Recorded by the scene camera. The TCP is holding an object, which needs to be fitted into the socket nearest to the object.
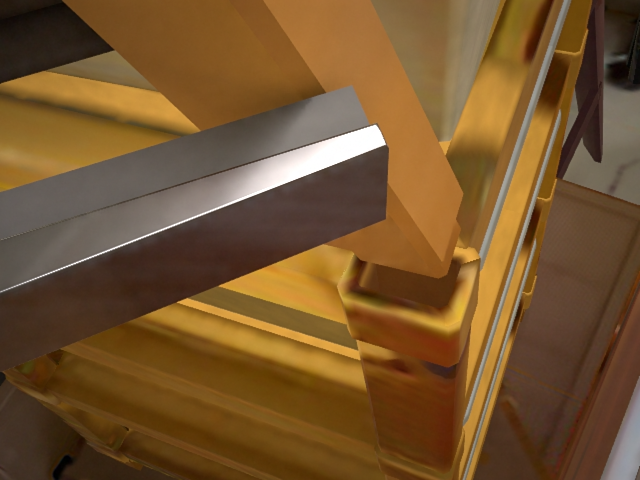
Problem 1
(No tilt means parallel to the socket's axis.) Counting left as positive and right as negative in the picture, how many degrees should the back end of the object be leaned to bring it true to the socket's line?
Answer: -13°
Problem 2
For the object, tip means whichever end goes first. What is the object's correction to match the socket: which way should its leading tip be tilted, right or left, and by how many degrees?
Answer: Left, 13 degrees
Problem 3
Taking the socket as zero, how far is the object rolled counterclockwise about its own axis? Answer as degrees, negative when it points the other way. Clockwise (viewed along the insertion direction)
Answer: -1
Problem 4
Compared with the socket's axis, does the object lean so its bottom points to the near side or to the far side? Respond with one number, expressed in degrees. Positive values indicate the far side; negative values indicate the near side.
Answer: 11
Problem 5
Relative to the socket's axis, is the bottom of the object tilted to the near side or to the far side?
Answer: far side
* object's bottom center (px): (407, 241)
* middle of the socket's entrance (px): (408, 272)
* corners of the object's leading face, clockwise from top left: (372, 205), (462, 223), (445, 280), (354, 258)
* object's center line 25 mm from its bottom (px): (381, 206)
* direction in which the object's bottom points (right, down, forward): [0.35, 0.34, 0.87]
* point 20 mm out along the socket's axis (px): (405, 233)
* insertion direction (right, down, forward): [0.14, 0.54, 0.83]
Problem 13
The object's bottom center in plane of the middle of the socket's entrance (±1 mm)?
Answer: no
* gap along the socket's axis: 16.3 mm
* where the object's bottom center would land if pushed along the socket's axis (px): (410, 271)
